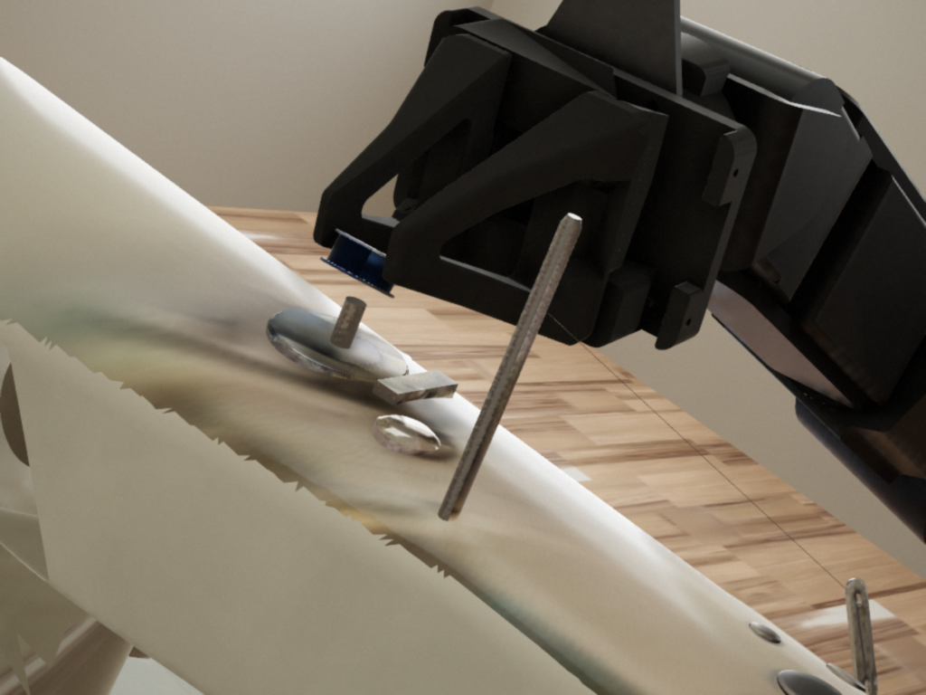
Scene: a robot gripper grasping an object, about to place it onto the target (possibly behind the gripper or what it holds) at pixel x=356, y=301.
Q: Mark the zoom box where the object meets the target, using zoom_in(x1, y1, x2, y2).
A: zoom_in(280, 200, 410, 330)
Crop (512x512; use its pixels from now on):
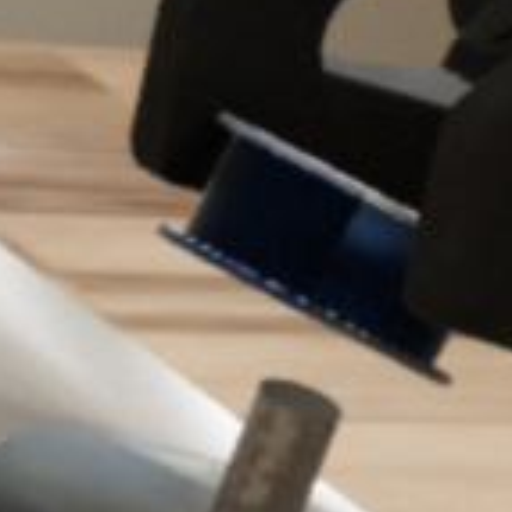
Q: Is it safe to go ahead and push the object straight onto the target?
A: No. Tilt the object's top 6.8° left and 17.5° towards the camera, pivoting on its bottom. Shift the object 2.0 mm right and 1.7 mm towards the camera. Then push it straight on.
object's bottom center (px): (302, 310)
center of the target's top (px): (301, 399)
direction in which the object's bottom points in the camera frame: [-0.47, 0.88, 0.02]
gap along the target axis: 5.0 mm
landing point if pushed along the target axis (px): (274, 379)
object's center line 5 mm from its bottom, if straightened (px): (329, 240)
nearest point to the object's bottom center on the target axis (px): (328, 329)
